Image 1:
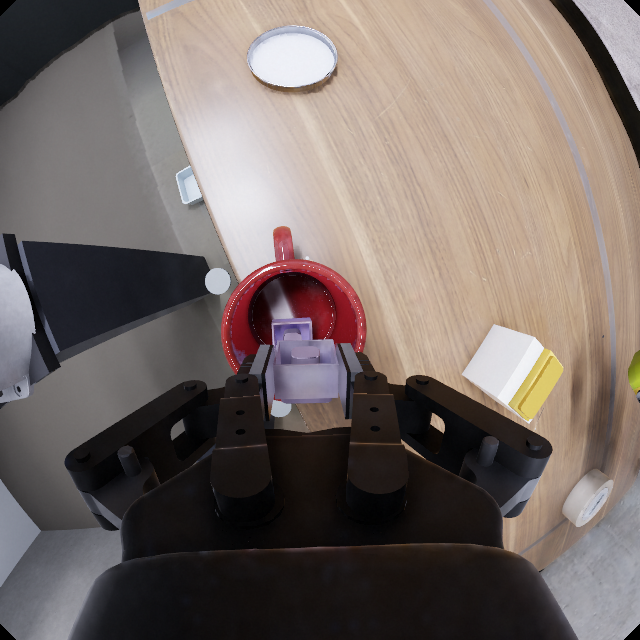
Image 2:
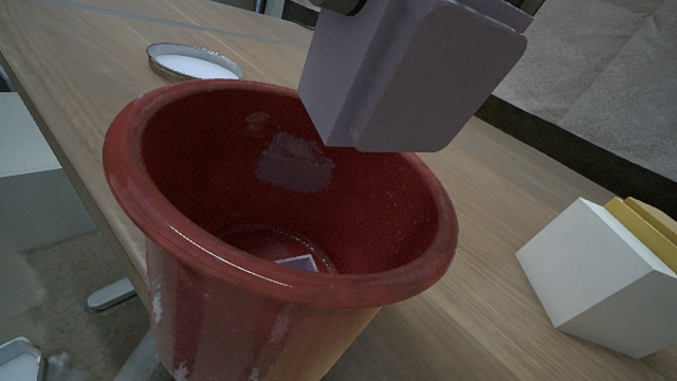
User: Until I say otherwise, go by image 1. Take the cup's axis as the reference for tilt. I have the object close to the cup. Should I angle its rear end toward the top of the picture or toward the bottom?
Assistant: Top
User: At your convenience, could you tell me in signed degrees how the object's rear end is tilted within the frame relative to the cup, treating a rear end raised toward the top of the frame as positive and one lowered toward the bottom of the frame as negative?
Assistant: -9°
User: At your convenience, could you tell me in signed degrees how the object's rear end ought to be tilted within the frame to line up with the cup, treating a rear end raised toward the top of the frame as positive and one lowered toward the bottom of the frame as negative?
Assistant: +9°
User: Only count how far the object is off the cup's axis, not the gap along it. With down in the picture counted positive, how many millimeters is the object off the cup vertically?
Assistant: 9.0 mm
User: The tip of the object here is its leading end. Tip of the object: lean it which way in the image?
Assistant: Left
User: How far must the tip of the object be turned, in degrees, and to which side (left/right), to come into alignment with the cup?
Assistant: 3 degrees, left
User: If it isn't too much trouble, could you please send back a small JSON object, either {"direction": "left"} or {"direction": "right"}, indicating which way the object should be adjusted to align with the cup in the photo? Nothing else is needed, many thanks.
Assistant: {"direction": "left"}
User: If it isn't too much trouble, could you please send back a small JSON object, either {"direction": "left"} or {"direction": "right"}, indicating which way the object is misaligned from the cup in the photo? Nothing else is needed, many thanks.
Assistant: {"direction": "right"}
